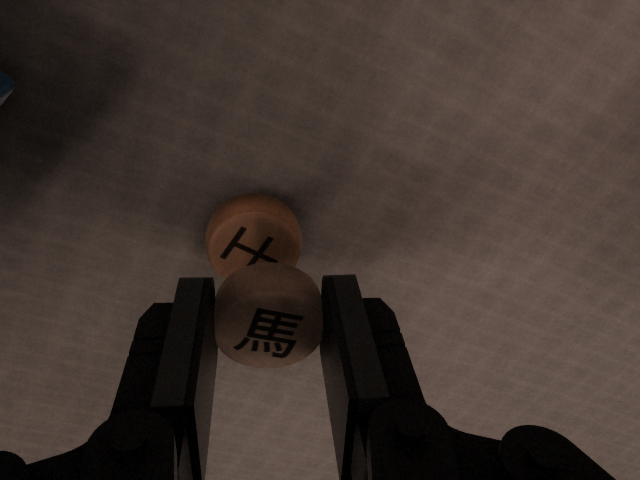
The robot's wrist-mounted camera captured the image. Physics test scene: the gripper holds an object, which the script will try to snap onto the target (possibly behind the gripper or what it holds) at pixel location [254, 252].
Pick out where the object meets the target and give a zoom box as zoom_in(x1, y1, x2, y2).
zoom_in(190, 190, 380, 380)
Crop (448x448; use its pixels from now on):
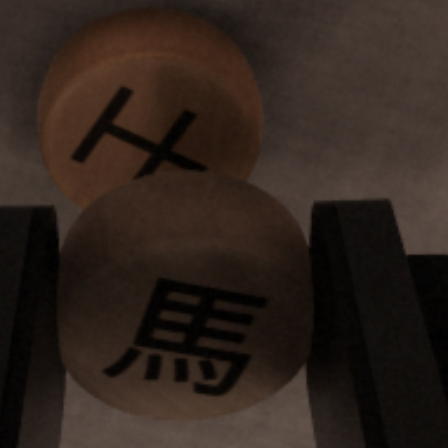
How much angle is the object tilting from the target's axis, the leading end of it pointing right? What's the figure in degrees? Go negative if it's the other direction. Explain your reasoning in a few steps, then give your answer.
Leading end at (185, 260)
10 mm back along its center line: (186, 335)
If it were straight, that would be at (188, 333)
The difference has a component of 2.1 px left
At about 10.86 px/mm, that's 2.1 / 10.86 = 0.2 mm
Its back end leans asin(0.2 / 10) = 1° that way, so its leading end points right
Answer: 1
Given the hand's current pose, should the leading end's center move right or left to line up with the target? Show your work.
Leading end at (185, 260), target at (151, 147)
Gap along the axis ≈ 19.3 mm
Pushed straight on, it lands at (179, 143)
Its miss has a component of 28.1 px right
Scale that way ≈ 9.12 px/mm
Offset = 28.1 / 9.12 = 3.1 mm
Answer: left
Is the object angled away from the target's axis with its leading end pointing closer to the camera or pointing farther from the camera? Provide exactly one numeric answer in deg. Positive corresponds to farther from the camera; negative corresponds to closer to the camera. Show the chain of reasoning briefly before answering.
If it were straight, the object would be seen about 42° from end-on
It's seen about 44° from end-on
Its back end leans 44 - 42 = 2° farther from the camera, so its leading end points closer to the camera
Answer: -2
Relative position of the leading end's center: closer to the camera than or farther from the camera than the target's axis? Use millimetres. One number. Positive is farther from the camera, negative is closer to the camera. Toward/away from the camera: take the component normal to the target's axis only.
-0.5
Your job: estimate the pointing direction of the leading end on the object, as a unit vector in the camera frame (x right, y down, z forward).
[-0.09, -0.61, 0.79]
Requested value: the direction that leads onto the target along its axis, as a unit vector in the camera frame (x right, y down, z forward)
[-0.11, -0.59, 0.80]
